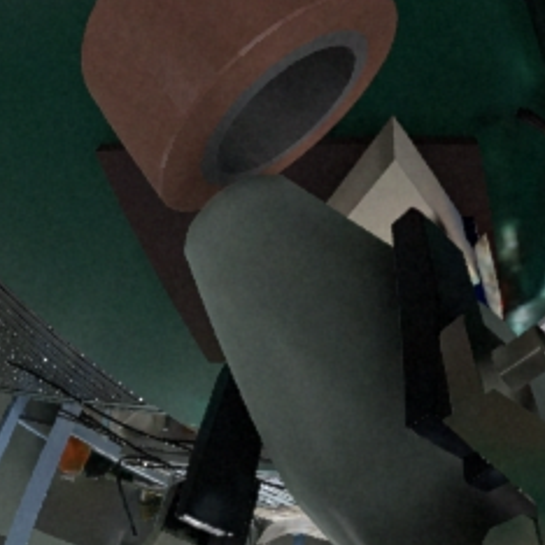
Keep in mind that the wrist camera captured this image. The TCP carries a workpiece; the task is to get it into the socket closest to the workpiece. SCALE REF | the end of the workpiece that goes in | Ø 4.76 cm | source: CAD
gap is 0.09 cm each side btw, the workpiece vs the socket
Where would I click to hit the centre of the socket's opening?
(289, 113)
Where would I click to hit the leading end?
(221, 196)
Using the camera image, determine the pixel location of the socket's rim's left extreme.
(221, 171)
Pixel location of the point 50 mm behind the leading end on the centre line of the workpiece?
(337, 342)
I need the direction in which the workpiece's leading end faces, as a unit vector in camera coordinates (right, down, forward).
[-0.63, -0.75, 0.22]
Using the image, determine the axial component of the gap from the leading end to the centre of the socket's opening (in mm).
5.5 mm
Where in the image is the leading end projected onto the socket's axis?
(302, 127)
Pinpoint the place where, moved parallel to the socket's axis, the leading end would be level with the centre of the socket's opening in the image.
(209, 181)
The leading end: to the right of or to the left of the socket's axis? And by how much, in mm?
Left, 29.4 mm
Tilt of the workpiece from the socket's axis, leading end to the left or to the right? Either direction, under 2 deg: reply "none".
none
